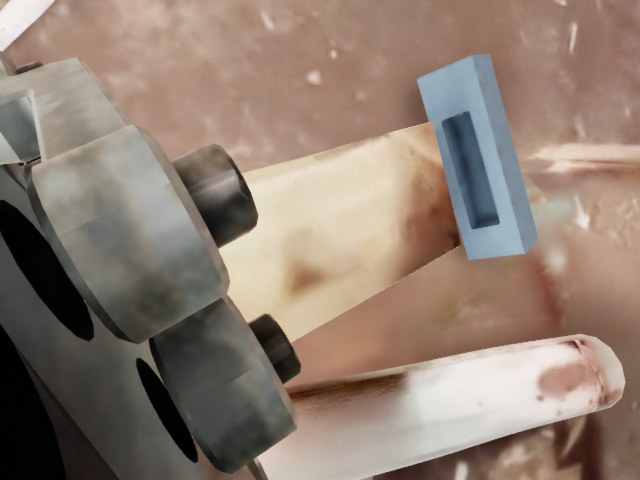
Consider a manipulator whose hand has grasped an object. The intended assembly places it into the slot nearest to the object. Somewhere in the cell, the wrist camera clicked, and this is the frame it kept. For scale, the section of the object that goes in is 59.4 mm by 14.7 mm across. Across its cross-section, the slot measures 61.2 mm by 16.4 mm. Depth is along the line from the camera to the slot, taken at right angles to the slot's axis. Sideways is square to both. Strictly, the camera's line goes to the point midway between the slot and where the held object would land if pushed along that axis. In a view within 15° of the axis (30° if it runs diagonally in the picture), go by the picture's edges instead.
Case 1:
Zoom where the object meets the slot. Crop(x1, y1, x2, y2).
crop(170, 0, 560, 390)
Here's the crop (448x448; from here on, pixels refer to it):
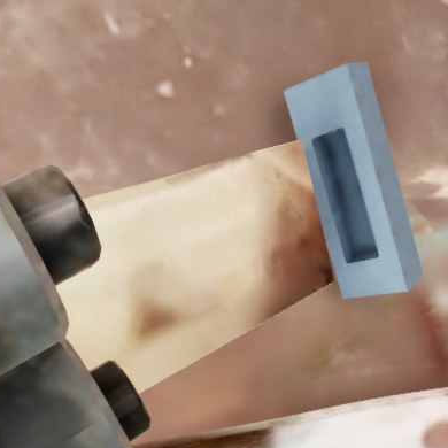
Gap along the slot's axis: 36.0 mm
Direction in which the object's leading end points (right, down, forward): [0.72, -0.29, 0.63]
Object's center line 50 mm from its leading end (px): (226, 245)
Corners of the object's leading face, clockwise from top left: (274, 148), (302, 138), (337, 281), (308, 283)
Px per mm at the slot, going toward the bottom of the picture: 2.2
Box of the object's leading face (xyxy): [274, 138, 337, 283]
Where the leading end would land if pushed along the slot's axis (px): (340, 196)
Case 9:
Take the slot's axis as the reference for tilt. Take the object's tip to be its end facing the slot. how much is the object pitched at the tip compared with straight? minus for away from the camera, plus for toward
+7.2°
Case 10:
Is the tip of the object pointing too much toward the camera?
Yes
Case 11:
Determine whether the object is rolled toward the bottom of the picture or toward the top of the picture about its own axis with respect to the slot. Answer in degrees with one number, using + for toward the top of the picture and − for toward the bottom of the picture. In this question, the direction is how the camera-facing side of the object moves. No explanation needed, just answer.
-1.4
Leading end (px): (306, 214)
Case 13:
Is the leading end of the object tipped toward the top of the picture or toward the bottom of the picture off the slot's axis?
Down
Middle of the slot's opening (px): (345, 197)
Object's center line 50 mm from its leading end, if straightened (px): (242, 247)
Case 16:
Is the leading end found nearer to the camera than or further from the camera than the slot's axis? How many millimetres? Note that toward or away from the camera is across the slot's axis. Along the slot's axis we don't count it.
Further, 1.7 mm
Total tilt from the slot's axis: 8.2°
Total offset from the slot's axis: 2.4 mm
